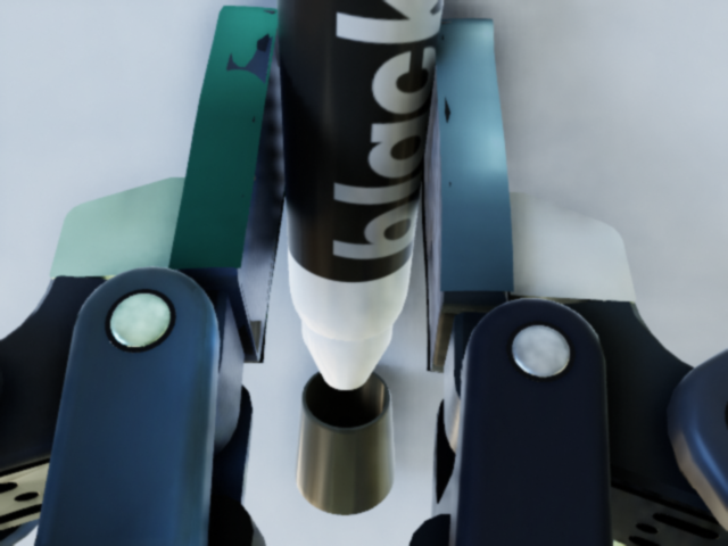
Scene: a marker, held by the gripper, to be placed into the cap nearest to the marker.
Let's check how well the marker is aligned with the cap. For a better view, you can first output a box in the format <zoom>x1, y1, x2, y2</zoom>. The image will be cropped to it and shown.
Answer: <zoom>180, 110, 610, 540</zoom>
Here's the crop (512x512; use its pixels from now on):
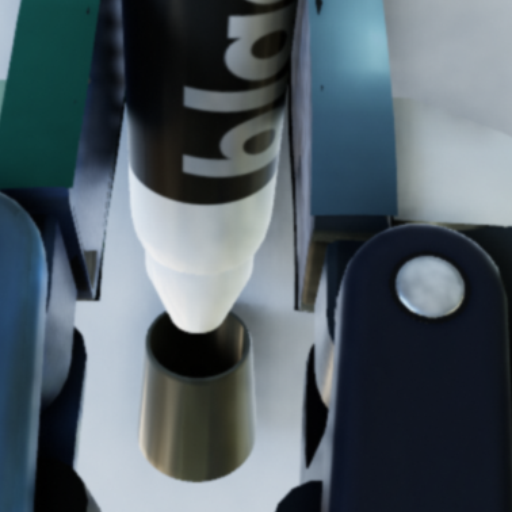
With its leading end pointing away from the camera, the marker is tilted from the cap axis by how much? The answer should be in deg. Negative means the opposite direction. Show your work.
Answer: If it were straight, the marker would be seen about 44° from end-on
It's seen about 41° from end-on
Its rear end leans 44 - 41 = 3° toward the camera, so its leading end points away from the camera
Final answer: 3
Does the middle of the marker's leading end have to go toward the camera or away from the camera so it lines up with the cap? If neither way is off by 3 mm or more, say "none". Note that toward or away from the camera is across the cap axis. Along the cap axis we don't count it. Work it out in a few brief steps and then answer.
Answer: Leading end at x=197, y=311, cap at x=198, y=339
Gap along the axis ≈ 8.5 mm
Pushed straight in, it lands at x=197, y=351
Its miss has a component of 11.2 px toward the camera
Scale that way ≈ 5.08 px/mm
Offset = 11.2 / 5.08 = 2.2 mm
Final answer: none
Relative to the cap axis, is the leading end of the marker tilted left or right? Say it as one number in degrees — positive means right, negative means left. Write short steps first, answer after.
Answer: Leading end at x=197, y=311
30 mm back along its center line: x=203, y=145
If it were straight, that would be at x=199, y=137
The difference has a component of 4.1 px right
At about 8.33 px/mm, that's 4.1 / 8.33 = 0.5 mm
Its rear end leans asin(0.5 / 30) = 1° that way, so its leading end points left
Final answer: -1
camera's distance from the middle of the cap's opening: 13.2 cm
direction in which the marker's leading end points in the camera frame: [-0.04, 0.75, 0.66]
